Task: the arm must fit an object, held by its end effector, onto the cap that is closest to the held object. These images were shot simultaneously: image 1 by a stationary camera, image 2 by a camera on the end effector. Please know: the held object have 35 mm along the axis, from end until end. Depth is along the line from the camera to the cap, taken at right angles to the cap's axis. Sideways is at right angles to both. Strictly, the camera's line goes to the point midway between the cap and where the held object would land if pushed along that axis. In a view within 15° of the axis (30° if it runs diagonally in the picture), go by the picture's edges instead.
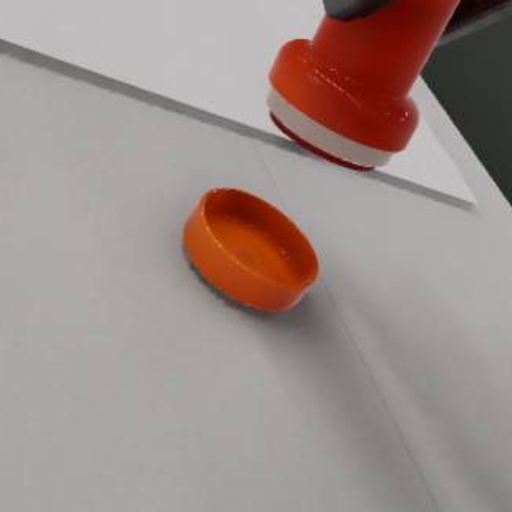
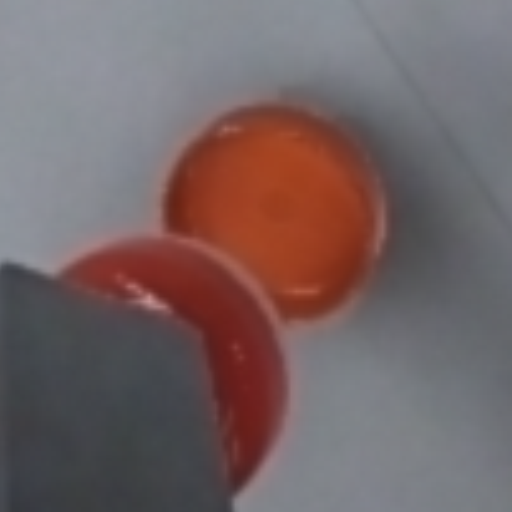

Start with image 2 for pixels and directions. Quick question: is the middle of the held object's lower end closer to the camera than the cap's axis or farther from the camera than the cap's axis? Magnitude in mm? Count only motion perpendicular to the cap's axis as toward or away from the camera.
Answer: 1.6 mm farther

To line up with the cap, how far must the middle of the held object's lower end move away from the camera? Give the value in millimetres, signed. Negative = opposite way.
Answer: -1.6

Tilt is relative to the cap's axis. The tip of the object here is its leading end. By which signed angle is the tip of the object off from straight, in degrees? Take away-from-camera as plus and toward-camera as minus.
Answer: +2.1°

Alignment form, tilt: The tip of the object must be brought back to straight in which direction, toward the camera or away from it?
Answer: The tip must be brought back 2.1° toward the camera.

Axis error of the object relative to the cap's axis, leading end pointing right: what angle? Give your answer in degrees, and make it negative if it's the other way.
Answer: 10.3
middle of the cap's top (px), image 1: [261, 235]
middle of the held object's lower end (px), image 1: [323, 138]
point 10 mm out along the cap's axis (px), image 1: [292, 196]
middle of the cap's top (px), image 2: [265, 228]
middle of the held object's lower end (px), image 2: [188, 342]
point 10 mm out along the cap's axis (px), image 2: [241, 272]
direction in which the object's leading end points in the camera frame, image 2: [0.38, -0.15, 0.91]
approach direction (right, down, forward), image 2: [0.24, -0.27, 0.93]
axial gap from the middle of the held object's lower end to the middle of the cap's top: 22.6 mm
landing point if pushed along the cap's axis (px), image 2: [249, 234]
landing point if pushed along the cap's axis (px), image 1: [252, 232]

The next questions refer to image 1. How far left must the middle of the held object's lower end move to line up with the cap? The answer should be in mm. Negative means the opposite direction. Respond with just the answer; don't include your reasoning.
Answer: -1.7
